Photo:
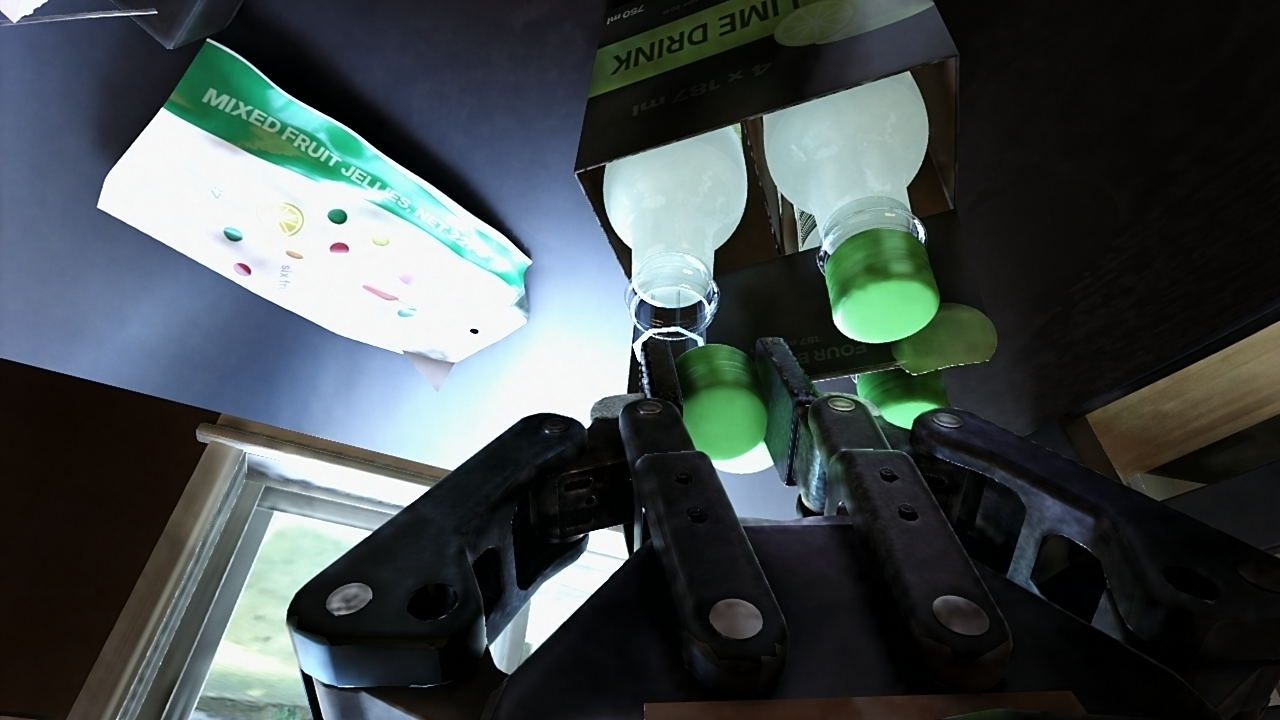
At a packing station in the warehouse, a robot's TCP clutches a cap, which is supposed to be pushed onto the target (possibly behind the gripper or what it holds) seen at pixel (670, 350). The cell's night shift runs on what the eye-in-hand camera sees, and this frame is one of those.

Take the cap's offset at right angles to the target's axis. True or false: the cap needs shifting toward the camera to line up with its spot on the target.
False

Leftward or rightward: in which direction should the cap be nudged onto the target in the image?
Leftward

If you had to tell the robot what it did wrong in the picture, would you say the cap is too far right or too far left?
I'd say it's too far right.

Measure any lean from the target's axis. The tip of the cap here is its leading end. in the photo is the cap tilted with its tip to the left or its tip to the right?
left

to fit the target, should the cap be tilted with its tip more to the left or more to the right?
right

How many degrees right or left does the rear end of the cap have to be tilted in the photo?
6° left.

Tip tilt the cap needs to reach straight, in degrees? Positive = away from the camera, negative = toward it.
-20°

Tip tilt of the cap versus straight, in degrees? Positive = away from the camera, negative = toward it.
+20°
